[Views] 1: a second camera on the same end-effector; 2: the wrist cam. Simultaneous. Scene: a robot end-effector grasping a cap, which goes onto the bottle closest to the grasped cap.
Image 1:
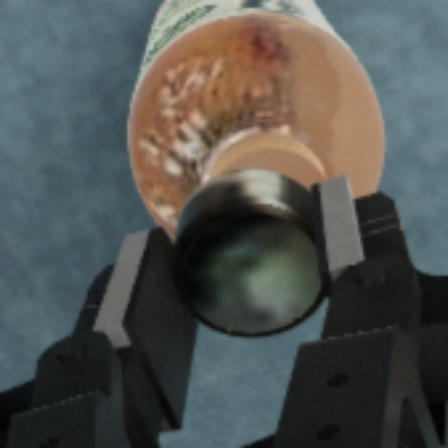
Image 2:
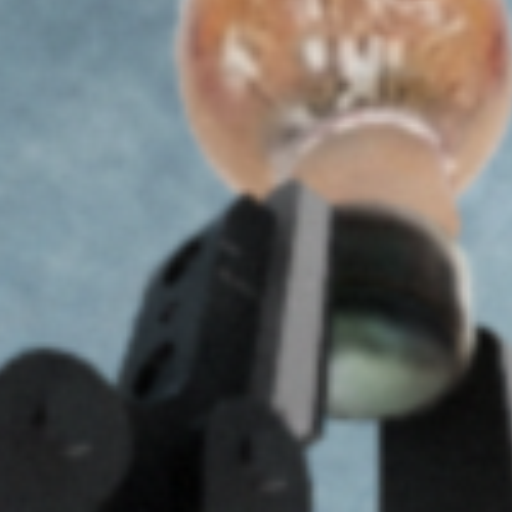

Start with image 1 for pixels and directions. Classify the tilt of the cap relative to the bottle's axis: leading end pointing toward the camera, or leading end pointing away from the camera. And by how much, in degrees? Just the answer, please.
toward, 8°
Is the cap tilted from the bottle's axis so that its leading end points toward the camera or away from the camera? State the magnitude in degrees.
toward, 8°
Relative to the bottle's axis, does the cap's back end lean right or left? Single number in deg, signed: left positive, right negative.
4
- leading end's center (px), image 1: (252, 236)
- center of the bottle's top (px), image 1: (269, 209)
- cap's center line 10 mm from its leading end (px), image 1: (253, 263)
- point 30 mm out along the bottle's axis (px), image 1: (282, 268)
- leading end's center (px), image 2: (363, 276)
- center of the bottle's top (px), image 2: (375, 235)
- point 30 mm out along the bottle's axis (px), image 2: (400, 395)
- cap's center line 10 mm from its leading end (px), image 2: (359, 331)
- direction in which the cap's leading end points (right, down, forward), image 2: [0.01, -0.59, 0.80]
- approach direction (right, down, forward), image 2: [-0.14, -0.57, 0.81]
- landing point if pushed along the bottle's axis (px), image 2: (356, 221)
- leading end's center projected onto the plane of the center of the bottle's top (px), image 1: (249, 215)
